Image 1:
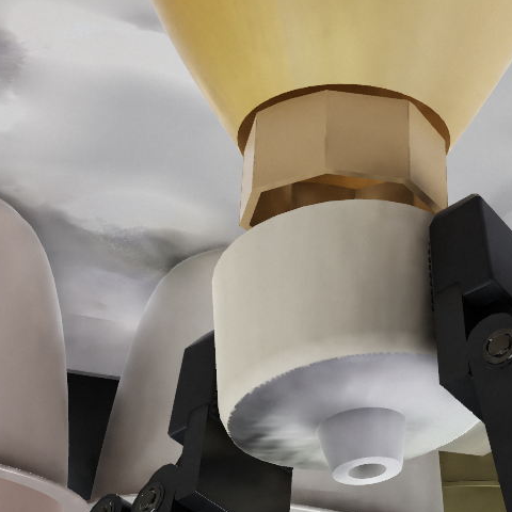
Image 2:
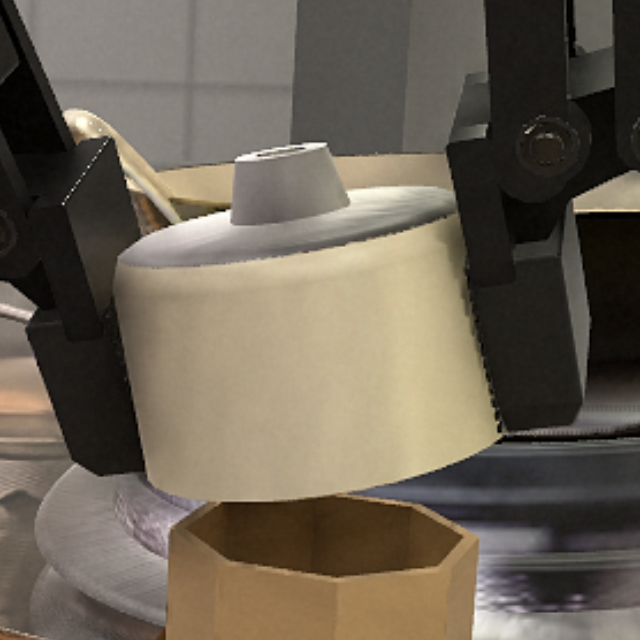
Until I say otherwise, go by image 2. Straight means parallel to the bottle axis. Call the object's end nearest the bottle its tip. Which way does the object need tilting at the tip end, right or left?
Left

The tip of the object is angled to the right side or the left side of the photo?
It is angled to the right side.
